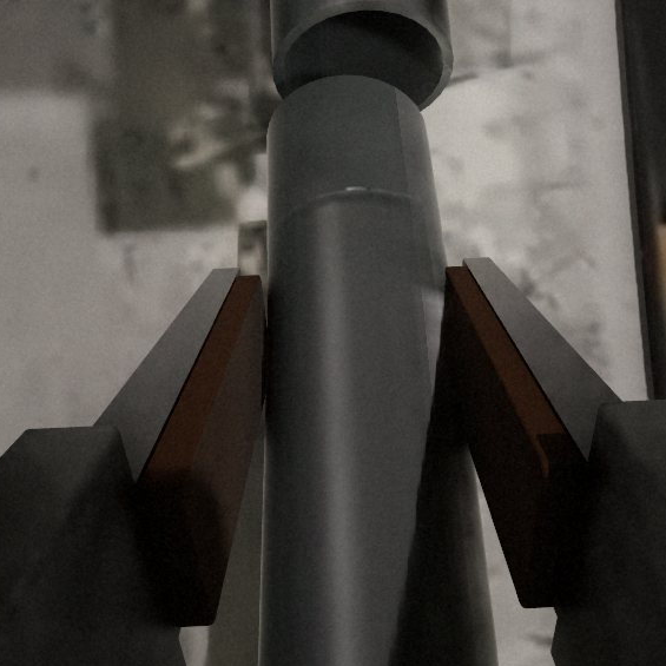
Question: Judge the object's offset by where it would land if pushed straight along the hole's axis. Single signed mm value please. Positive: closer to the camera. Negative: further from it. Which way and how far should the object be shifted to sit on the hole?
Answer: -5.4
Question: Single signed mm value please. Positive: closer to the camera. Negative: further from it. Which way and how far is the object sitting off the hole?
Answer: 5.4
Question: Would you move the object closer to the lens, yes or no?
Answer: No
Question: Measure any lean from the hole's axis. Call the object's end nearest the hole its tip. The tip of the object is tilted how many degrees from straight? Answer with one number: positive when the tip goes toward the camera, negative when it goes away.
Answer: -13.5°
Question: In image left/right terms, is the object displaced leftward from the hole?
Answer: Yes
